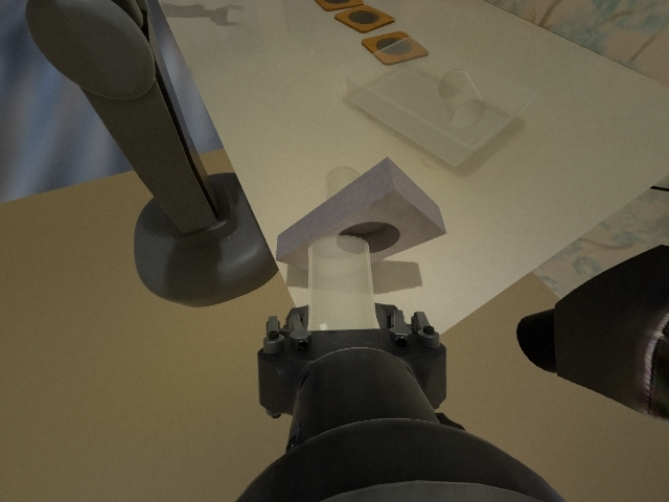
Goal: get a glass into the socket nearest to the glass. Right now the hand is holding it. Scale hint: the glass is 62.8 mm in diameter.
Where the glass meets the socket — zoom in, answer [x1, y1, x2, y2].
[210, 180, 430, 400]
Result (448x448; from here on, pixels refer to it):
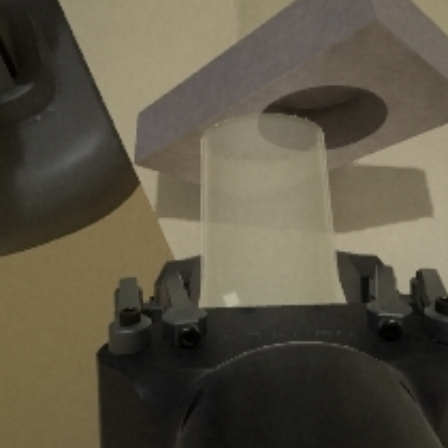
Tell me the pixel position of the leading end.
(262, 140)
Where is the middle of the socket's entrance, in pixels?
(321, 122)
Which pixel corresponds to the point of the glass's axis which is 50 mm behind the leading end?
(267, 236)
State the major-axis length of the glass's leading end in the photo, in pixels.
123 px
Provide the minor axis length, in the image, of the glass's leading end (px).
49 px
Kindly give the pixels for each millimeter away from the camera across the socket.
1.0
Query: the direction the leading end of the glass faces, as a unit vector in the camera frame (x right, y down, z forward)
[-0.04, -0.92, 0.39]
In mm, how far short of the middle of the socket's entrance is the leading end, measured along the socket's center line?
6.9 mm
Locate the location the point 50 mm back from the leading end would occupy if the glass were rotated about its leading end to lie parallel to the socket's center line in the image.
(267, 234)
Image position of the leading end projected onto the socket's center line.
(323, 134)
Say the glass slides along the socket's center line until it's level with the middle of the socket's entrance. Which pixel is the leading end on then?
(261, 128)
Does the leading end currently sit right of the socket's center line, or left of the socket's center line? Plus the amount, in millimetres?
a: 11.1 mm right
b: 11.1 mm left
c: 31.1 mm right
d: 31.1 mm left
d
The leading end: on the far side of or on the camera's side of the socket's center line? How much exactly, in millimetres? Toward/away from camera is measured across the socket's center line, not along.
Can't tell exactly from this view: somewhere between 3.0 mm to the camera's side and 7.0 mm to the far side. I'd look again from closer, or from another side.
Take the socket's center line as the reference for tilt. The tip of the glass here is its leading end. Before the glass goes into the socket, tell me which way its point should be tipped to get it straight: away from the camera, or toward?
Away
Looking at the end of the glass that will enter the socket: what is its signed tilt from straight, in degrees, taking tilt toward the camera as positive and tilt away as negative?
4°
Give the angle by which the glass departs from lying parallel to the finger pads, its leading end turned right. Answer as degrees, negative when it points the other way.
-1
